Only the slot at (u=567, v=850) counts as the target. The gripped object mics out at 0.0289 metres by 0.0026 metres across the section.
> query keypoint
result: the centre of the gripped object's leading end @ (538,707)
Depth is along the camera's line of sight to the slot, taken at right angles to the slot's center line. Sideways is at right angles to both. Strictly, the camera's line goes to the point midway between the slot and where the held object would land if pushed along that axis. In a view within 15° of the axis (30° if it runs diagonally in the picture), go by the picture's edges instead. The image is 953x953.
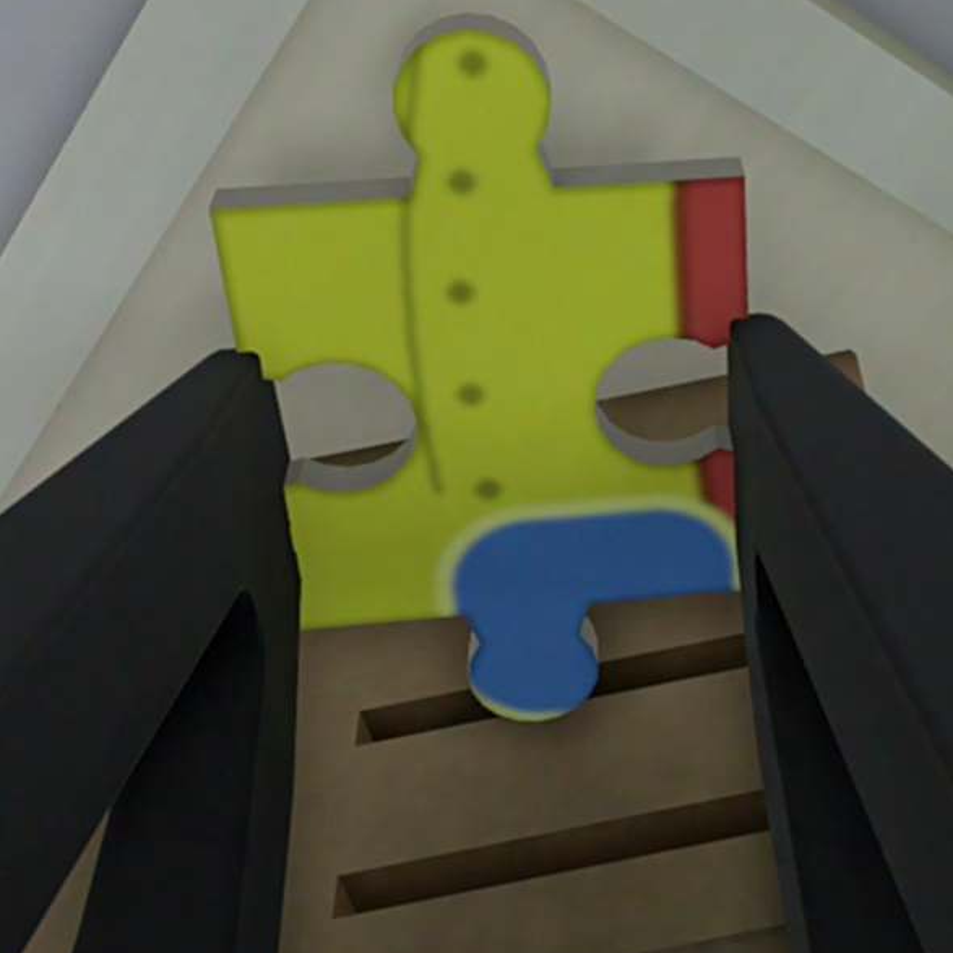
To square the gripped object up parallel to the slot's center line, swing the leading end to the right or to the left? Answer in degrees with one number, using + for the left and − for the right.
-10
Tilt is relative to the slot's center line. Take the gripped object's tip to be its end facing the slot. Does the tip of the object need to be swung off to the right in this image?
Yes.
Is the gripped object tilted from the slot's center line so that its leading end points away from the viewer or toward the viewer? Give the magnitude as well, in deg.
toward, 1°
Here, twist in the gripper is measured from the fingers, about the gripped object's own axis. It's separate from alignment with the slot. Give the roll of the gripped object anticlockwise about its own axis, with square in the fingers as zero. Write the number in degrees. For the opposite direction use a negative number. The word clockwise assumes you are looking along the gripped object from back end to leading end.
0
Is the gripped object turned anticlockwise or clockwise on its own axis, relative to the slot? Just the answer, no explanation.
anticlockwise
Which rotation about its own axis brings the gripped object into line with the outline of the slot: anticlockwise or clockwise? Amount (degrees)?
clockwise, 2°
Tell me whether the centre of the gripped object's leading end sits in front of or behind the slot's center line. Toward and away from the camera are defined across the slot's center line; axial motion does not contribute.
behind
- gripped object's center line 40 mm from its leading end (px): (478,152)
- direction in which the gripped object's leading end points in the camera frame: [0.01, 0.86, 0.51]
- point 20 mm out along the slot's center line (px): (482,619)
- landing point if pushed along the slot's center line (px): (549,738)
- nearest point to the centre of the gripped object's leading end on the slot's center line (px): (555,818)
